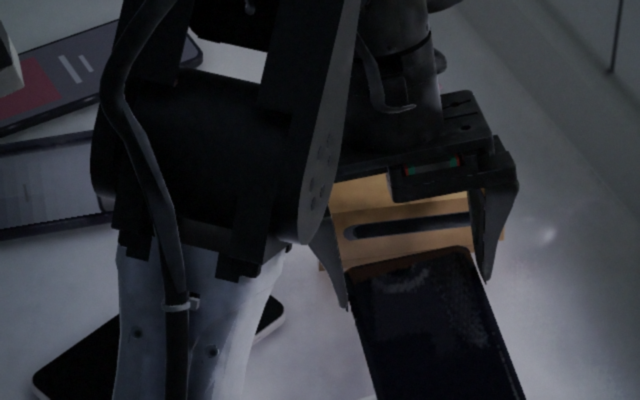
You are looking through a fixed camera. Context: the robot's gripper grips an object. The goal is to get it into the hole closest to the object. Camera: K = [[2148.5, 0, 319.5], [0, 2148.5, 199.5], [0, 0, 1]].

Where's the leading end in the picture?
(403, 259)
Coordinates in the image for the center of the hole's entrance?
(417, 224)
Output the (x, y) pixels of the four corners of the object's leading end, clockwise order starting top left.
(345, 266), (460, 242), (461, 251), (346, 275)
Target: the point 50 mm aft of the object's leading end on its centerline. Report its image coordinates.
(420, 308)
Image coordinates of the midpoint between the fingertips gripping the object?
(414, 289)
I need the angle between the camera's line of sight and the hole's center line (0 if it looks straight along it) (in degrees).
34°
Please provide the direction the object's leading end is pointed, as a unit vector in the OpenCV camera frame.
[-0.15, -0.53, 0.83]
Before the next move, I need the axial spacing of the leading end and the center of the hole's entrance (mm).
16.6 mm
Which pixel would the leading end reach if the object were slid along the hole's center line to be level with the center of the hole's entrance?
(398, 243)
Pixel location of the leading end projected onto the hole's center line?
(423, 240)
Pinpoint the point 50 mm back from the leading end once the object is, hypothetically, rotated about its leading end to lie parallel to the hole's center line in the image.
(421, 307)
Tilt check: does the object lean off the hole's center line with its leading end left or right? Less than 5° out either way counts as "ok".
ok
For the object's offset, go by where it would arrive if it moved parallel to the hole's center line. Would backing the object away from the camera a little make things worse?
Yes
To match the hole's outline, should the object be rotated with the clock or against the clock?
with
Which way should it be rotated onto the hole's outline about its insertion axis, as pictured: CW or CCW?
CW
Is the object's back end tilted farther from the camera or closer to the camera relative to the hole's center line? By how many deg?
farther, 1°
